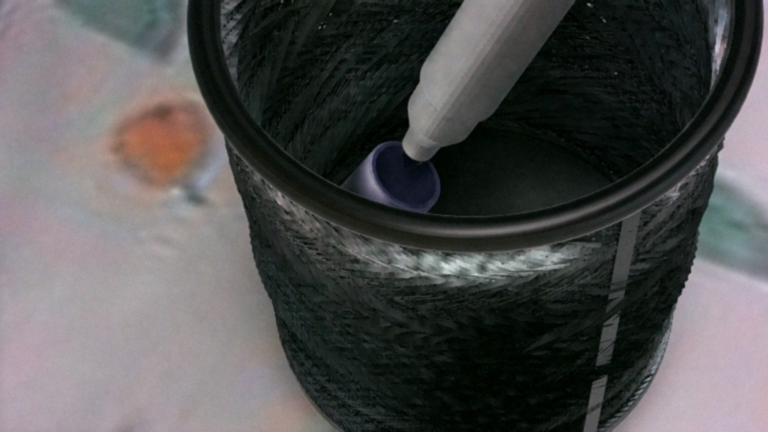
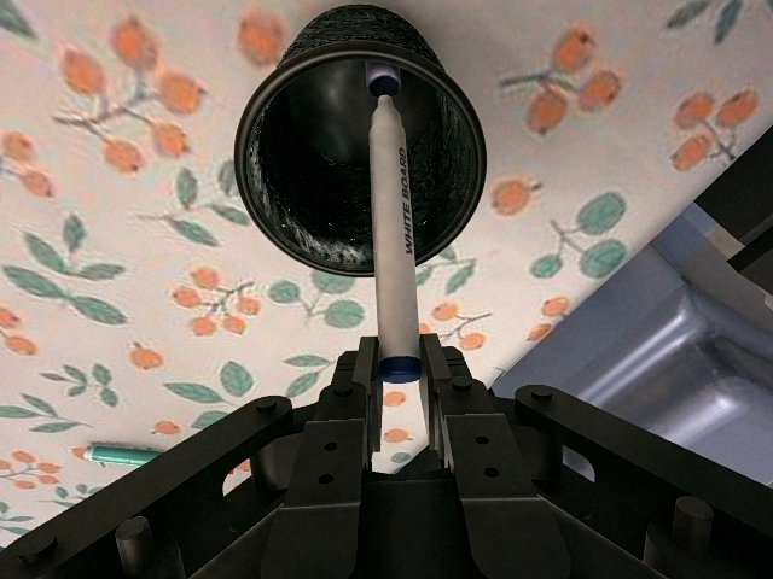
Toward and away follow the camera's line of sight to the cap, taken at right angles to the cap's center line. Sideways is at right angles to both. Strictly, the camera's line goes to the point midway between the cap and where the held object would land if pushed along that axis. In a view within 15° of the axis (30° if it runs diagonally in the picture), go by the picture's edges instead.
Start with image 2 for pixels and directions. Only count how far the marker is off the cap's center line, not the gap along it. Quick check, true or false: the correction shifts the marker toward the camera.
False
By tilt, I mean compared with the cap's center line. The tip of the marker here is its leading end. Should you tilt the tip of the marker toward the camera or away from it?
toward
